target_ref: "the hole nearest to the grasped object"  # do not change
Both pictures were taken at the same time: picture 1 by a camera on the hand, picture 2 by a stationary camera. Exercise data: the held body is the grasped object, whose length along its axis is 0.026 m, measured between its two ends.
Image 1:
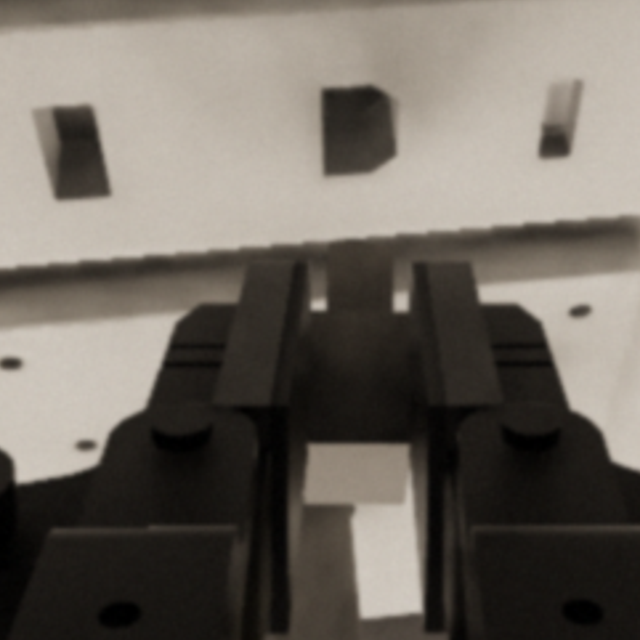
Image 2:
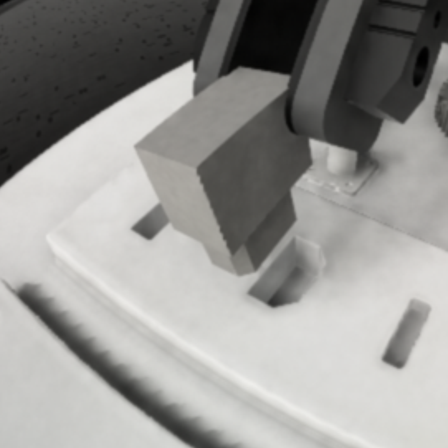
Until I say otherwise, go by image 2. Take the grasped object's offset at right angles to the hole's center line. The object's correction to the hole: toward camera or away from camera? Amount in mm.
Away from camera, 4.9 mm.

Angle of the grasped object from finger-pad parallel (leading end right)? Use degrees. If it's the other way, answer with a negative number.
+0.2

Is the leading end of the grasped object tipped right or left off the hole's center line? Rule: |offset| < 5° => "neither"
Right

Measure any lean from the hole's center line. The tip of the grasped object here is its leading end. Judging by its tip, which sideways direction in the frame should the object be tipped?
Left

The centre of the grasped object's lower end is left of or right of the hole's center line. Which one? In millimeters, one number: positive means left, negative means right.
+5.9

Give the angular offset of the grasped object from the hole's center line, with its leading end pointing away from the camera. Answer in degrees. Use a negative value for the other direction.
+1.3
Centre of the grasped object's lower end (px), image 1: x=359, y=272
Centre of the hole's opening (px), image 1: x=360, y=132
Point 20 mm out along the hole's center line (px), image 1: x=376, y=260
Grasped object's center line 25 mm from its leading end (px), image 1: x=356, y=468
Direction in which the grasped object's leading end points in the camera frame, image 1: [-0.01, -0.79, 0.61]
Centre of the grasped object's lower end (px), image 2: x=258, y=237
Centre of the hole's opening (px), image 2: x=291, y=272
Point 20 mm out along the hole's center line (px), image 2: x=289, y=201
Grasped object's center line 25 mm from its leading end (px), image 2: x=220, y=113
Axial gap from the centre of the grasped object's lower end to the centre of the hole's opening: 16.7 mm
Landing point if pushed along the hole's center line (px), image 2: x=265, y=293
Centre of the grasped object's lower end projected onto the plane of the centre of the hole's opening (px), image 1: x=348, y=167

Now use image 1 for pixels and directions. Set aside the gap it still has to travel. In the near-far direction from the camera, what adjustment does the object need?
Move it nearer the camera.

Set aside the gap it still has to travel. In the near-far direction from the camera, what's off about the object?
It's too far from the camera.
